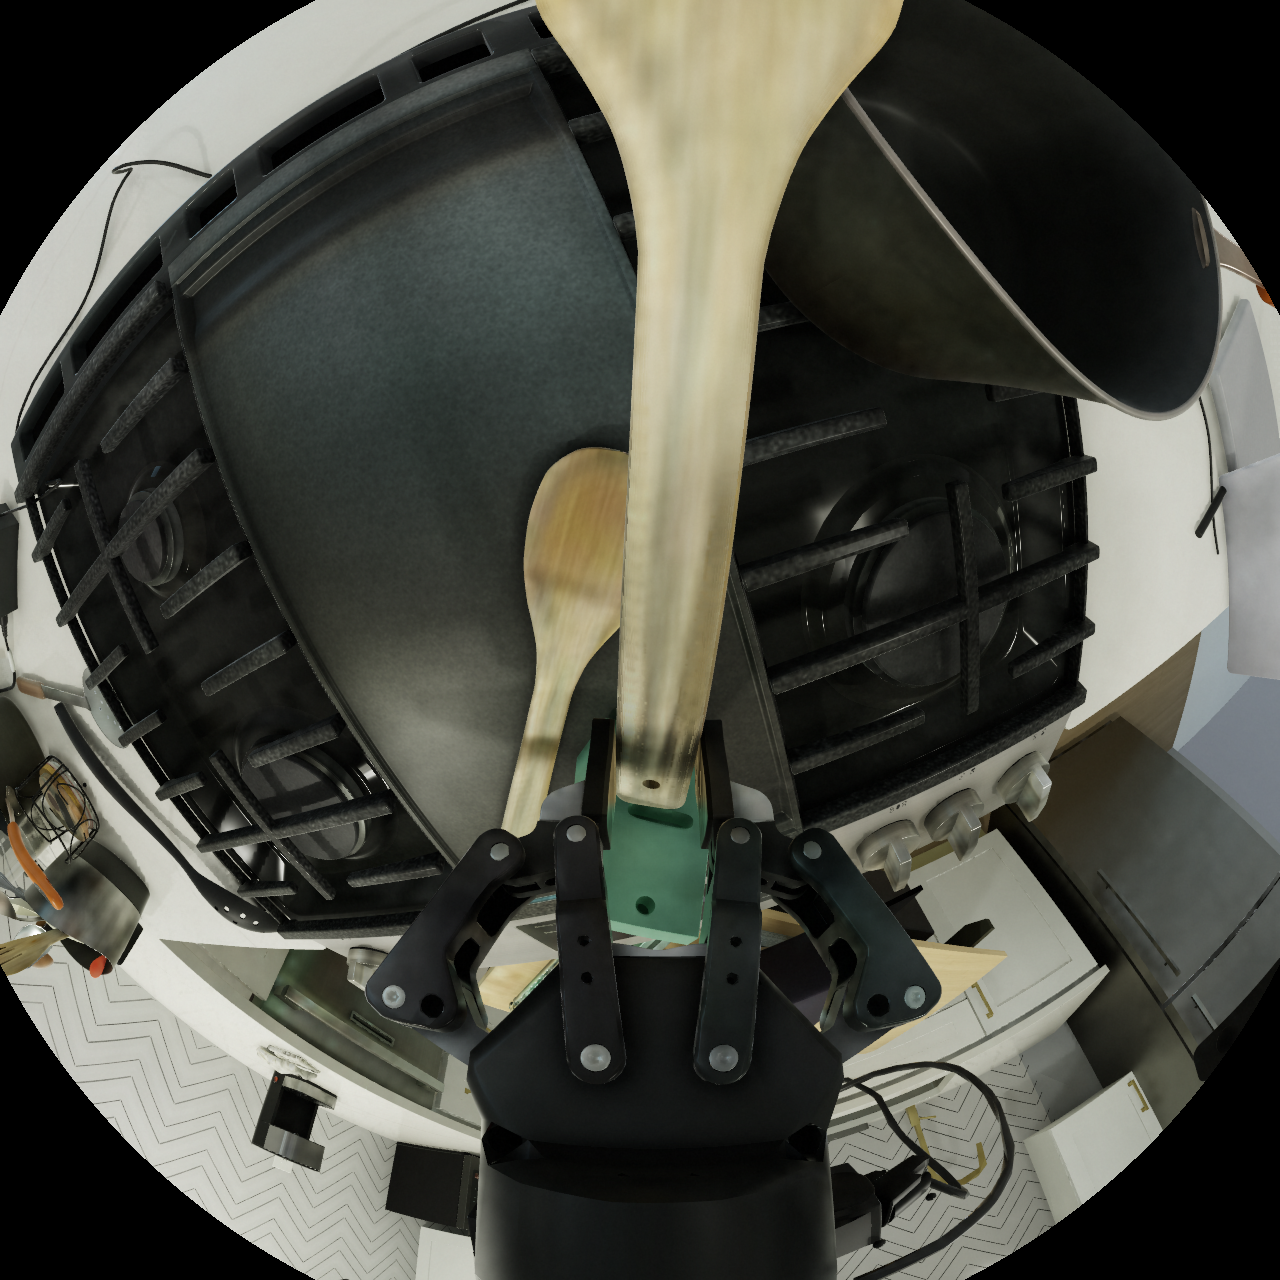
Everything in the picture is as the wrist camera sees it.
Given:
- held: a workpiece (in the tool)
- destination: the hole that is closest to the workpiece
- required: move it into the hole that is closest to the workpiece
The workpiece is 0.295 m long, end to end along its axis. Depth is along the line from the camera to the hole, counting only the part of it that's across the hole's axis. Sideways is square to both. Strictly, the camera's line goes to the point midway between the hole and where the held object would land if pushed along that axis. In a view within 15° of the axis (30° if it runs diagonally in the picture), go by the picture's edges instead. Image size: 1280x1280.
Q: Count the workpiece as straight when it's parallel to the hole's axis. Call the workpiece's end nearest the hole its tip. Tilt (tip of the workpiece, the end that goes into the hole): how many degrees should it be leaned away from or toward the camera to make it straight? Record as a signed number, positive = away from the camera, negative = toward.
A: -8°
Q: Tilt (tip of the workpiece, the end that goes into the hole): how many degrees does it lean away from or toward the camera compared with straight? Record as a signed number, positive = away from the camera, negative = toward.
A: 8°
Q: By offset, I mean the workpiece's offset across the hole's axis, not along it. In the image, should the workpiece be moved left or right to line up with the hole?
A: Right
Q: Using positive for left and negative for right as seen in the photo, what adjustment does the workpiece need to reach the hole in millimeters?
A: -6.9 mm
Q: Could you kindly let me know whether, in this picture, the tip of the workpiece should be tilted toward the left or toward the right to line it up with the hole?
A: The tip should be tilted toward the left.
